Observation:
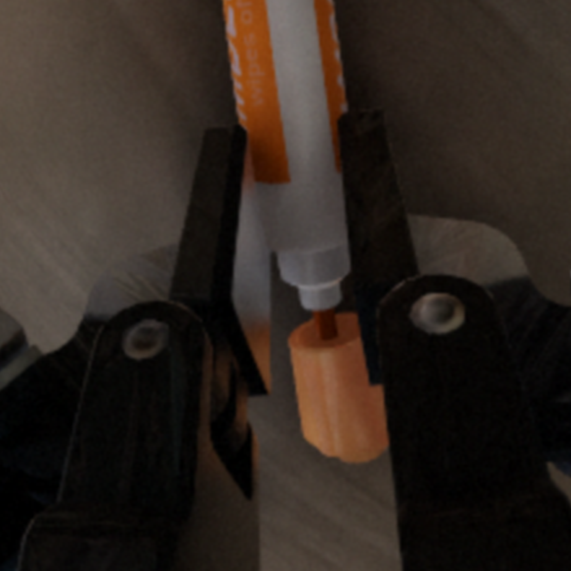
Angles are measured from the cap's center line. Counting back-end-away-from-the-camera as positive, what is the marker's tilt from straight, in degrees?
-4 degrees
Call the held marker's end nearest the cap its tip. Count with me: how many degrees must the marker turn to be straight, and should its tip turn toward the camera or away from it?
4 degrees, toward the camera.
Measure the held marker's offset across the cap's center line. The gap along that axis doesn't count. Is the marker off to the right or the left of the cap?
It's off to the left.
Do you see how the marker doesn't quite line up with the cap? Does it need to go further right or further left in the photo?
It needs to go further right.
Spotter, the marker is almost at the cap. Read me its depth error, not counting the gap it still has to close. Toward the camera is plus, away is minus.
+3 mm
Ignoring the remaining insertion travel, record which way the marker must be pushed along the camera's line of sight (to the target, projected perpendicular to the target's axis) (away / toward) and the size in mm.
Away, 3 mm
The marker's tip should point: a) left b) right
b
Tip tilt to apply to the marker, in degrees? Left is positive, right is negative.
-4°
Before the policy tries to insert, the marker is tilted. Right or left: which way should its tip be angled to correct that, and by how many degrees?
Right, 4 degrees
